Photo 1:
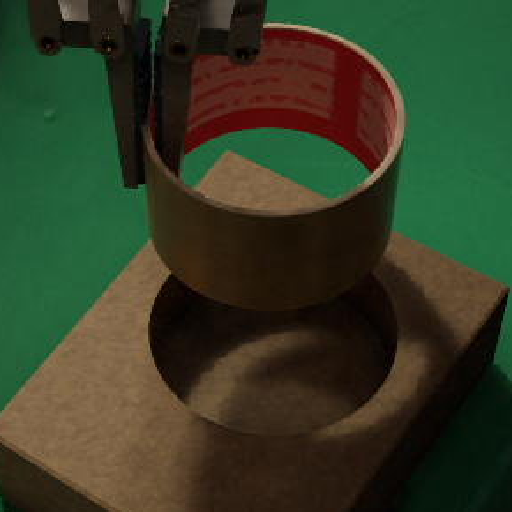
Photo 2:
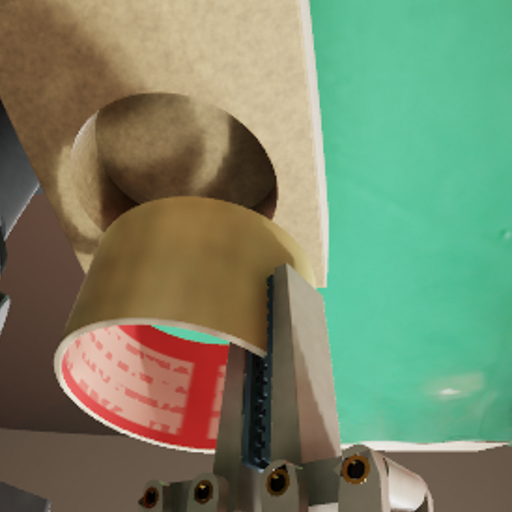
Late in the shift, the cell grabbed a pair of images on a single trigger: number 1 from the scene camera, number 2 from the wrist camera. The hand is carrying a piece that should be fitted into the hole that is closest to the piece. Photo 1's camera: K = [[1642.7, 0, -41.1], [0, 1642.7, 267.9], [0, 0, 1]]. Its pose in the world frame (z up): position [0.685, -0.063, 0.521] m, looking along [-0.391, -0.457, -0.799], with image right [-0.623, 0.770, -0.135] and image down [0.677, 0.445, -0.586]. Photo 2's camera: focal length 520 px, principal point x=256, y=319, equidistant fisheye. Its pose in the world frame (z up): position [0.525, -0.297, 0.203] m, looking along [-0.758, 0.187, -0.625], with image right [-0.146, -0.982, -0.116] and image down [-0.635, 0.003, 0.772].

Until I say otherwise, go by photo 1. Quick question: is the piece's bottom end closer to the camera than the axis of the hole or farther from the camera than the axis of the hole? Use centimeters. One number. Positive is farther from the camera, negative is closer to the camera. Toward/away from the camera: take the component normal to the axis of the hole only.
2.56

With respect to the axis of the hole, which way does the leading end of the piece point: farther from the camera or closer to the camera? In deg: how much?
Closer, 1 deg
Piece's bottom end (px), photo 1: x=268, y=213
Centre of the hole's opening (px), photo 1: x=271, y=329
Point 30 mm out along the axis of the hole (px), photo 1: x=273, y=278
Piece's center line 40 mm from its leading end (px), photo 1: x=271, y=133
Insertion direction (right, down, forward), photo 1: [0.14, 0.59, 0.80]
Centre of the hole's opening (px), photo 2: x=170, y=188
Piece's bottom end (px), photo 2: x=204, y=282
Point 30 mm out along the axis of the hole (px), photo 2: x=150, y=239
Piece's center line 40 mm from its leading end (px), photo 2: x=183, y=375
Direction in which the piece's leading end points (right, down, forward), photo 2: [0.11, -0.78, 0.61]
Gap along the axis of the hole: 3.15 cm
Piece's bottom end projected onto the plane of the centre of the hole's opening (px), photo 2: x=218, y=226
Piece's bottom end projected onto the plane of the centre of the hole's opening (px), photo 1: x=267, y=268

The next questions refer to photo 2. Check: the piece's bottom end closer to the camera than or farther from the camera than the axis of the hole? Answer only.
Farther

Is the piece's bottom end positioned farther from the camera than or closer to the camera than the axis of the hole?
Farther
